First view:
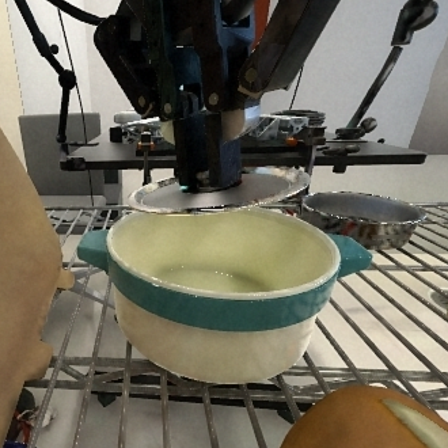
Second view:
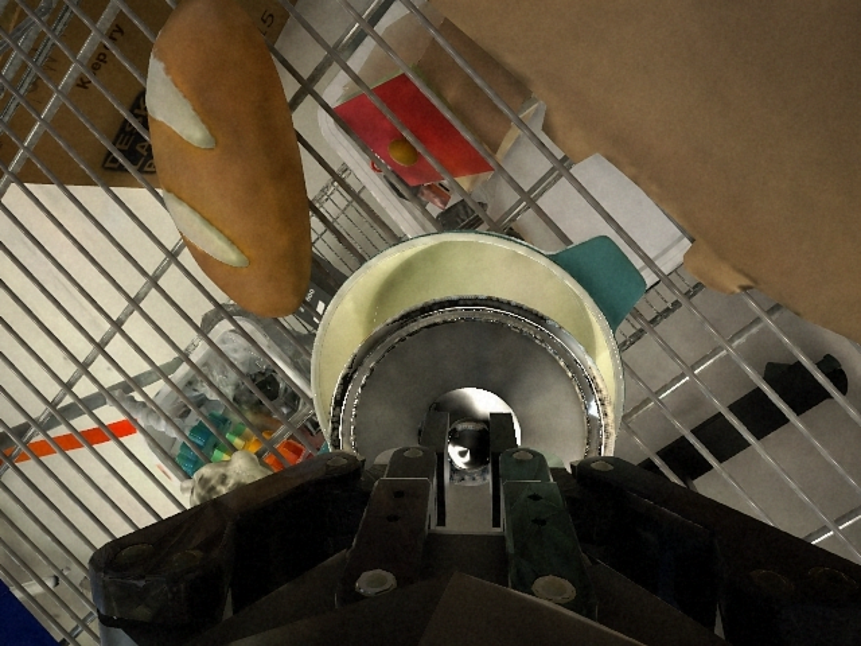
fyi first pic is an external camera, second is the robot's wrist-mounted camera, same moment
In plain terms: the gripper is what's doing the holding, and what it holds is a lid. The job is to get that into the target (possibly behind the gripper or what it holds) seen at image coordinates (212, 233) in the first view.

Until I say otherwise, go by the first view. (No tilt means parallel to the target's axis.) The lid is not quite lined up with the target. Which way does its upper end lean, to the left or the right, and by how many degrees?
To the left, 9°

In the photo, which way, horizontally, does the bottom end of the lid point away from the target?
Right

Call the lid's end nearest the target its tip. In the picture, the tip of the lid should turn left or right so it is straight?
left

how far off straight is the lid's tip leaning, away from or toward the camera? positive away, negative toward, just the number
-2°

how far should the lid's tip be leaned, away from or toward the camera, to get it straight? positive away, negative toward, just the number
+2°

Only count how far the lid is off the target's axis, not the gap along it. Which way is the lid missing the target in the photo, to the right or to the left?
It's missing it to the left.

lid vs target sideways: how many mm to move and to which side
3.1 mm, right

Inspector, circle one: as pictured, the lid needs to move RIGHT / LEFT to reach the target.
Right

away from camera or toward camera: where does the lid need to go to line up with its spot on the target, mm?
toward camera, 9.2 mm

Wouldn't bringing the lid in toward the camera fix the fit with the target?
Yes
